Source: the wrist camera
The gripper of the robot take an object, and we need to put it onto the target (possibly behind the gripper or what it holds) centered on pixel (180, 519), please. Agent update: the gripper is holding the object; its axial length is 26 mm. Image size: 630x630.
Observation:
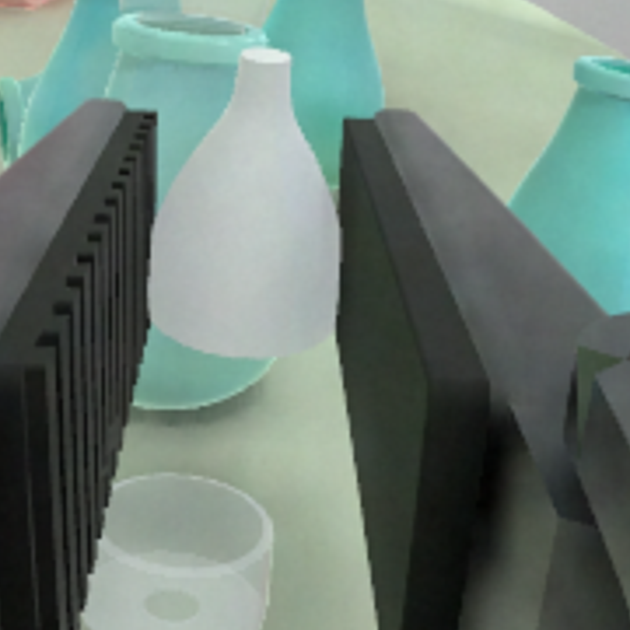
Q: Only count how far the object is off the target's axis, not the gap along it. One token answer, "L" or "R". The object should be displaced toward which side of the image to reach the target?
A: L
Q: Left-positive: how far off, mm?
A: -4 mm
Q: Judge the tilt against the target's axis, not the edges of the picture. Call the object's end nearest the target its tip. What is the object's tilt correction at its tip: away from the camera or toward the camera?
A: The tip needs 7° toward the camera.
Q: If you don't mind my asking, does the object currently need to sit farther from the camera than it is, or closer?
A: closer
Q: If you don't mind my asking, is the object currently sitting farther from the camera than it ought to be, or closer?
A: farther
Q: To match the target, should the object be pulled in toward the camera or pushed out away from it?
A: Pulled in
